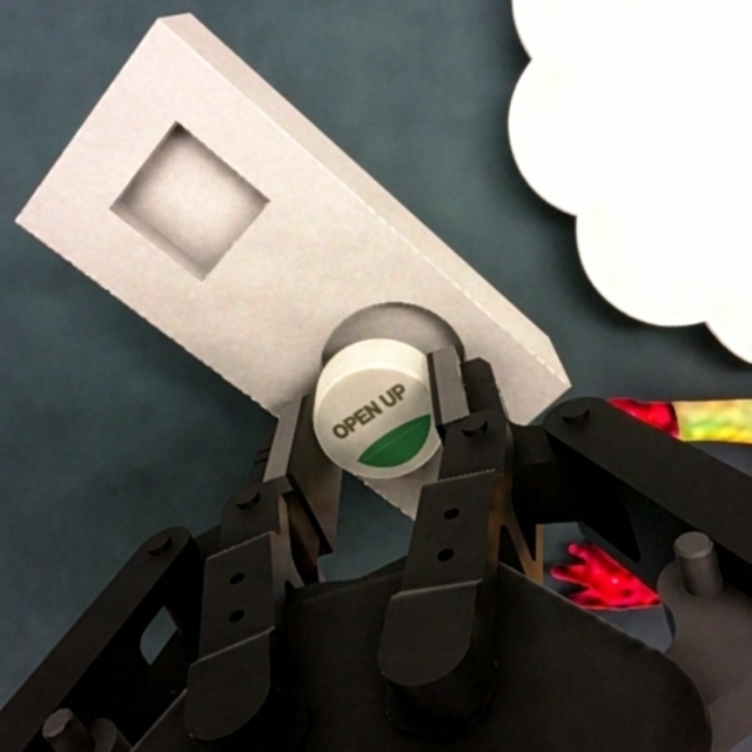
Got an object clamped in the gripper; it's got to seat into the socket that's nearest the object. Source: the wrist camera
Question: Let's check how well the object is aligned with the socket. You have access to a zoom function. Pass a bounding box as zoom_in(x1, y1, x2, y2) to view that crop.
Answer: zoom_in(180, 220, 530, 570)
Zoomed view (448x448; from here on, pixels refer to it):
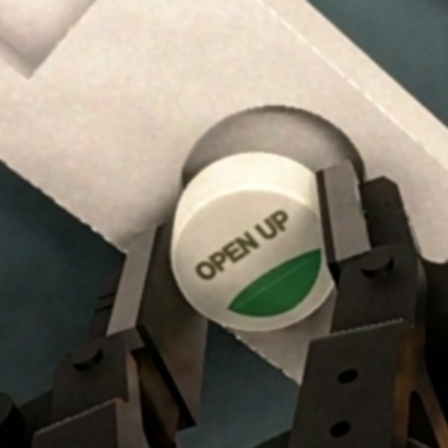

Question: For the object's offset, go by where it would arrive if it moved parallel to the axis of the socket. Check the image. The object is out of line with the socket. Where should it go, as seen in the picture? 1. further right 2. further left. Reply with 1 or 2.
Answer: 1

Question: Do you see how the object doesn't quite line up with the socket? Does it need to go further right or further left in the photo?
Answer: It needs to go further right.

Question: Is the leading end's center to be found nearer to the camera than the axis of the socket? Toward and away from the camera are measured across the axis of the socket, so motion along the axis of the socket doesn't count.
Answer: no

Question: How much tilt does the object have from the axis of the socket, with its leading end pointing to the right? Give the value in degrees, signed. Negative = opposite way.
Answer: 1
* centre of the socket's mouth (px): (273,194)
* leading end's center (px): (256,226)
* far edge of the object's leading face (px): (257,296)
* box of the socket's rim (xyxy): [179, 105, 368, 275]
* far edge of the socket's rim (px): (274,275)
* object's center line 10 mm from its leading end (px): (255,251)
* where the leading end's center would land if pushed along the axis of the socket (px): (256,218)
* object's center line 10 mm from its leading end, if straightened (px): (256,251)
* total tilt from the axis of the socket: 1°
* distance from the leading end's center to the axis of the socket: 6.3 mm
